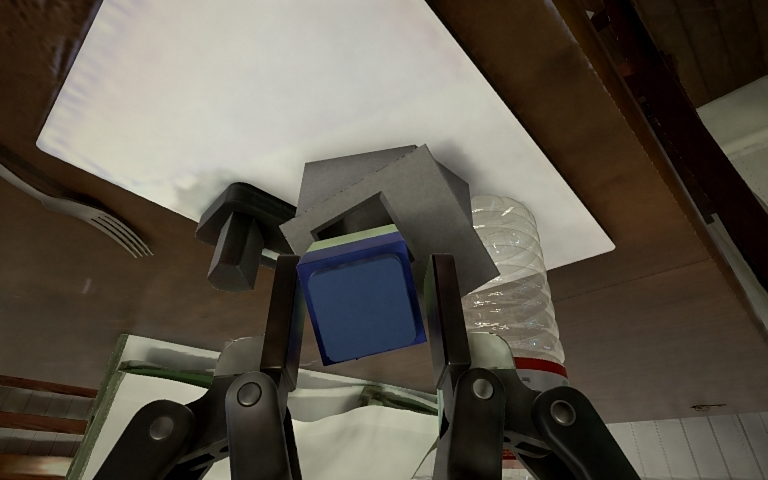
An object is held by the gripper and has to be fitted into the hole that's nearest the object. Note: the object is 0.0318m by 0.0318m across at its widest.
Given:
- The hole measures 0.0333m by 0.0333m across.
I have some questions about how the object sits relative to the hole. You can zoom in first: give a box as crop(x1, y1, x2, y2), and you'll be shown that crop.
crop(200, 150, 470, 420)
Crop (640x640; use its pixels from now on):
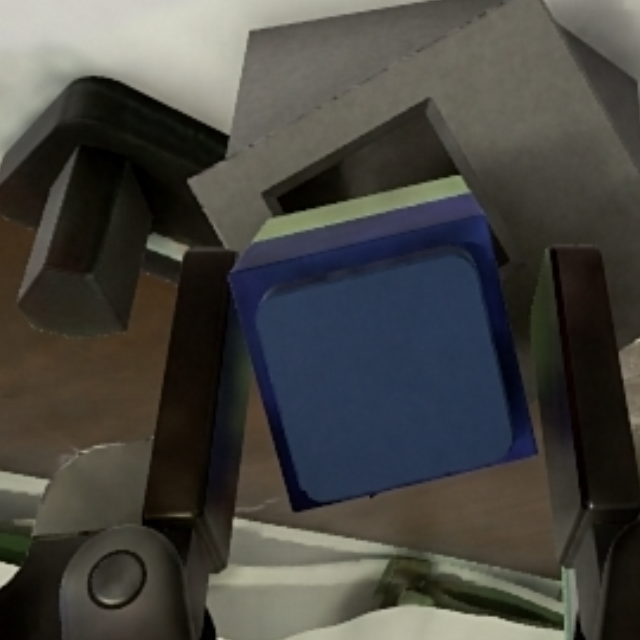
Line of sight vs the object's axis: 14 degrees
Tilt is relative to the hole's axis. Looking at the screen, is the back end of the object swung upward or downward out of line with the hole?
downward
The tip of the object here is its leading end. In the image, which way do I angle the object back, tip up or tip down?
Tip down
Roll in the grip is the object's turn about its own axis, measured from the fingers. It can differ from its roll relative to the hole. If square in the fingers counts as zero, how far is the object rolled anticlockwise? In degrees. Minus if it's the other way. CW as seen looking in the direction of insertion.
13
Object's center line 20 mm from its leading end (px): [386, 325]
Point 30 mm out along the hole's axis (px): [397, 228]
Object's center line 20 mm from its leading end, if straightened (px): [386, 299]
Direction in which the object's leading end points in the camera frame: [-0.05, -0.17, 0.98]
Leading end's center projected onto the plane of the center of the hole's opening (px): [386, 288]
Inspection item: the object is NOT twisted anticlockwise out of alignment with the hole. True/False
True
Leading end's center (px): [386, 290]
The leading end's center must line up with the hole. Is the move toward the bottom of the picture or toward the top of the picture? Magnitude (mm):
10.0 mm up
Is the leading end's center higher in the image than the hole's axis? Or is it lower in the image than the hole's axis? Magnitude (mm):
10.0 mm lower
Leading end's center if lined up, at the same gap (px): [395, 229]
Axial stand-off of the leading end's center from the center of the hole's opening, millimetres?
Hard to tell from nearly end-on: roughly 0 to 13 mm. A look from the side would help.
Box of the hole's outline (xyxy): [259, 95, 528, 364]
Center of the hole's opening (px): [395, 229]
